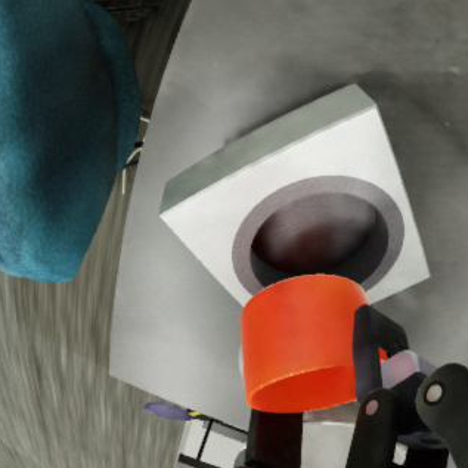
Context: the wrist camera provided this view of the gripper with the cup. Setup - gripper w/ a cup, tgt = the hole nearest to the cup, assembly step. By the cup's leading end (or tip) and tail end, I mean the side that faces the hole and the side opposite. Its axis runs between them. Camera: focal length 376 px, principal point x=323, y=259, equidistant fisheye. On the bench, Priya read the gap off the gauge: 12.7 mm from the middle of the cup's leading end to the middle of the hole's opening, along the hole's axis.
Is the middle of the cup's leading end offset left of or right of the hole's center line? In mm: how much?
left, 12.7 mm
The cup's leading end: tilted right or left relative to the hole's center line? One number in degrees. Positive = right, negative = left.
2
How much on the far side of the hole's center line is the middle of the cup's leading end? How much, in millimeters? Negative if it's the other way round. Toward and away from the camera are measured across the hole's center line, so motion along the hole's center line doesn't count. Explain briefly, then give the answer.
Leading end at x=303, y=308, hole at x=321, y=252
Gap along the axis ≈ 12.7 mm
Pushed straight in, it lands at x=298, y=285
Its miss has a component of 24.9 px away from the camera
Scale that way ≈ 1.73 px/mm
Offset = 24.9 / 1.73 = 14.4 mm
So: 14.4
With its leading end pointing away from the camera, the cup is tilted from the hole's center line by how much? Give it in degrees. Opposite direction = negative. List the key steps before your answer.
If it were straight, the cup would be seen about 51° from end-on
It's seen about 61° from end-on
Its tail end leans 61 - 51 = 10° away from the camera, so its leading end points towards the camera
So: -10
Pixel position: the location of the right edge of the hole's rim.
x=388, y=234
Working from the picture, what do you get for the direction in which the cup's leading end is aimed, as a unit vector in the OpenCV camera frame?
[-0.20, -0.79, 0.58]
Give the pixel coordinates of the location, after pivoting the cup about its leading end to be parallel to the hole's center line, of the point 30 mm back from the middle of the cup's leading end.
x=319, y=372
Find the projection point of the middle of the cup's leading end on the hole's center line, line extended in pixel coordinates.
x=328, y=275
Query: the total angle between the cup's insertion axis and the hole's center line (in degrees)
11°
